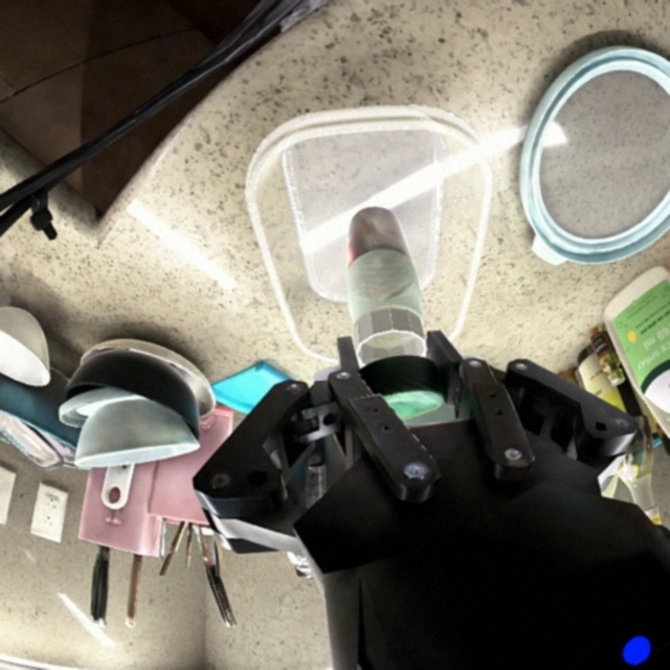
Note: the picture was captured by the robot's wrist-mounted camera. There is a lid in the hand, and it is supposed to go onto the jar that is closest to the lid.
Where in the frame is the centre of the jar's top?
(391, 352)
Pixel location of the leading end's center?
(394, 375)
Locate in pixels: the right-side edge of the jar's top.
(426, 347)
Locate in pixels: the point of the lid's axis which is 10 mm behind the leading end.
(398, 395)
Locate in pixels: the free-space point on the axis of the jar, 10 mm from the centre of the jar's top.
(393, 369)
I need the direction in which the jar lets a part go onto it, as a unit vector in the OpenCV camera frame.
[-0.01, -0.80, 0.61]
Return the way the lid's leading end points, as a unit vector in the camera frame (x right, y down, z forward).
[-0.07, -0.84, 0.54]
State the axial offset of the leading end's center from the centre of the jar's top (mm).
13
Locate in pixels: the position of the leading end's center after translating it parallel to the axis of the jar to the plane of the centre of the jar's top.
(391, 352)
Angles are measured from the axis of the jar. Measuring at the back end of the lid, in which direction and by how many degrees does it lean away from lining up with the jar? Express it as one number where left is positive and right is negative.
-2°
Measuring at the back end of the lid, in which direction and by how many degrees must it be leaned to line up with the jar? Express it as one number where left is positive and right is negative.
+2°
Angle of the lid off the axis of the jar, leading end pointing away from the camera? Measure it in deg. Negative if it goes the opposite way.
-5
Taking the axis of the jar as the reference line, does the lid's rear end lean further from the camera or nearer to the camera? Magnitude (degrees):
5 deg further
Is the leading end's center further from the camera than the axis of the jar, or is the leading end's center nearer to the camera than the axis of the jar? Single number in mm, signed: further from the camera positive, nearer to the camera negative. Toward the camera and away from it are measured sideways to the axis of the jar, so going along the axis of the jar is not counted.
0
